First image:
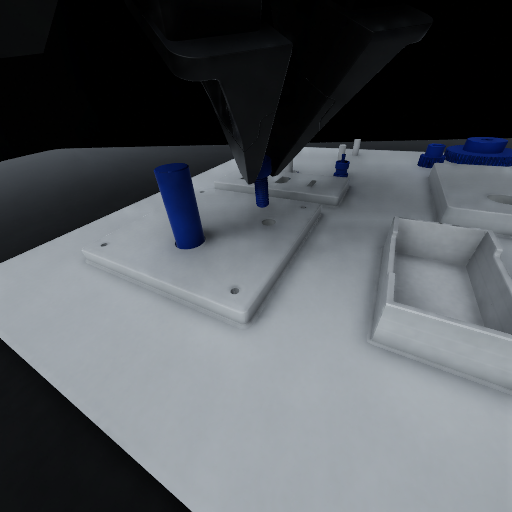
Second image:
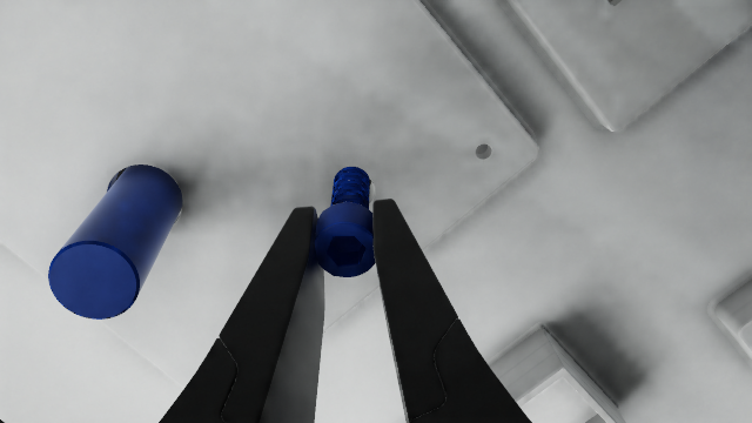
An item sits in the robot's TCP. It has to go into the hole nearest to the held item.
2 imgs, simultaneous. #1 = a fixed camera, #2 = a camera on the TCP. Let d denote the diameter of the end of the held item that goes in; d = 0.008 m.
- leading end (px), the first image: (262, 204)
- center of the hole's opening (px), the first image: (268, 221)
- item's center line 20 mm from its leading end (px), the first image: (260, 173)
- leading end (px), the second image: (351, 181)
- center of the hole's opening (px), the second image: (356, 191)
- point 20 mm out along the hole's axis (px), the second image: (360, 224)
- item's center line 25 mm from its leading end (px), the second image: (346, 241)
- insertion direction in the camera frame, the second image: [-0.07, -0.37, 0.93]
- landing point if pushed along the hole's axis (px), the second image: (350, 167)
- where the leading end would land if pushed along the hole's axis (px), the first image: (263, 218)
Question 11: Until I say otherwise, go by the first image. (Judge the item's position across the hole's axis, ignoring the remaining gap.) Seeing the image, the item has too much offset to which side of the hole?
The left
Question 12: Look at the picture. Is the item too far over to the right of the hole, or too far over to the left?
left
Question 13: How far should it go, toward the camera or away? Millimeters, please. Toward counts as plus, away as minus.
+5.2 mm
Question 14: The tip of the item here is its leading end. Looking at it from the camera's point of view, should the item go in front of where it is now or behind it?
front
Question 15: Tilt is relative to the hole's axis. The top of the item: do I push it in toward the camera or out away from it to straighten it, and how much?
Out away from the camera, 10 degrees
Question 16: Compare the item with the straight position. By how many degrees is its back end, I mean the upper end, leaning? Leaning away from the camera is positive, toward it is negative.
-10°
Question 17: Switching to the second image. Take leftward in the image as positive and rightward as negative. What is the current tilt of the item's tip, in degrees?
-6°
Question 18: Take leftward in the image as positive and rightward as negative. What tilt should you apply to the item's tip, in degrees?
6°
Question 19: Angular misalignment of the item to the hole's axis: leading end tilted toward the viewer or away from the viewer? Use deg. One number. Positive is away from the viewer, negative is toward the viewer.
-8
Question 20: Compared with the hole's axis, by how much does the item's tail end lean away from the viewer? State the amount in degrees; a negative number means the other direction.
8
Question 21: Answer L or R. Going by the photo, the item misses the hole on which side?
L
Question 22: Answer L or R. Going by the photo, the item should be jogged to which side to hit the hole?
R
